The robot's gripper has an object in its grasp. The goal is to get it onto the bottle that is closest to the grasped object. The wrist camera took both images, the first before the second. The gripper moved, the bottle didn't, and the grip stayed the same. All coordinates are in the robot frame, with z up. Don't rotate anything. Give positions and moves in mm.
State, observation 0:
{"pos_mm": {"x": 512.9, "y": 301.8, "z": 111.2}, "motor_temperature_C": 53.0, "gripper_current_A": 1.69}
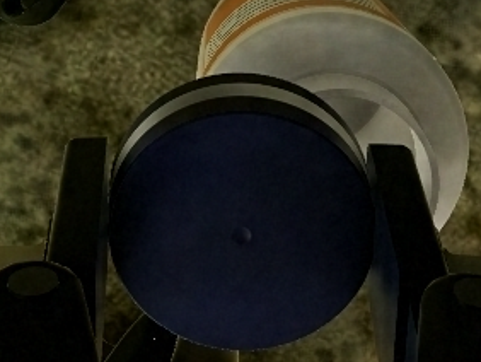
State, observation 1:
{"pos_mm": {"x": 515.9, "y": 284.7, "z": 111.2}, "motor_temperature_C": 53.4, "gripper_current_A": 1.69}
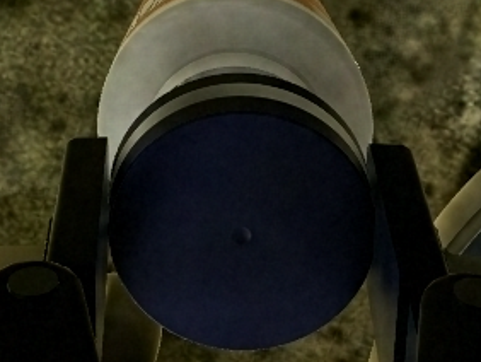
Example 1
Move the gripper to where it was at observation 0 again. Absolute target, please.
{"x": 512.9, "y": 301.8, "z": 111.2}
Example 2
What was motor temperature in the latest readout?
53.4 C
